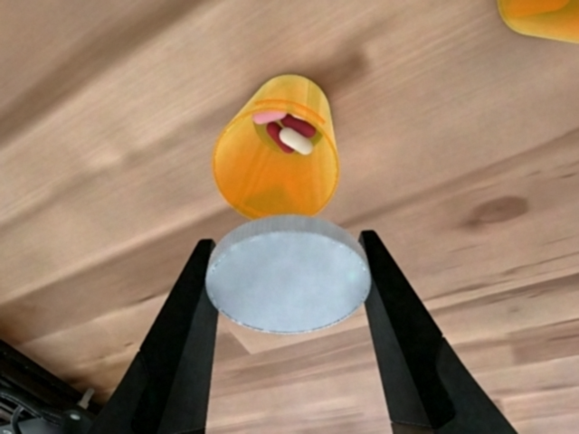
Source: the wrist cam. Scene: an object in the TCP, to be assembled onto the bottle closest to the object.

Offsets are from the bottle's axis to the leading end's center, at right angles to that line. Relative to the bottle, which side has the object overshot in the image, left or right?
Right

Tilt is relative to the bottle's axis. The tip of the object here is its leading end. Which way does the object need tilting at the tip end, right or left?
Right

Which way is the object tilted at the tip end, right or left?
Left

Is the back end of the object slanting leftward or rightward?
It slants rightward.

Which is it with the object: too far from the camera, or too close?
Too far from the camera, 19.3 mm.

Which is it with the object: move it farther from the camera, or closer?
Move it closer to the camera, 19.3 mm.

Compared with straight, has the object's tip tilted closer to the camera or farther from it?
Closer to the camera.

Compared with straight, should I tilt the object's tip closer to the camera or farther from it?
Farther from the camera.
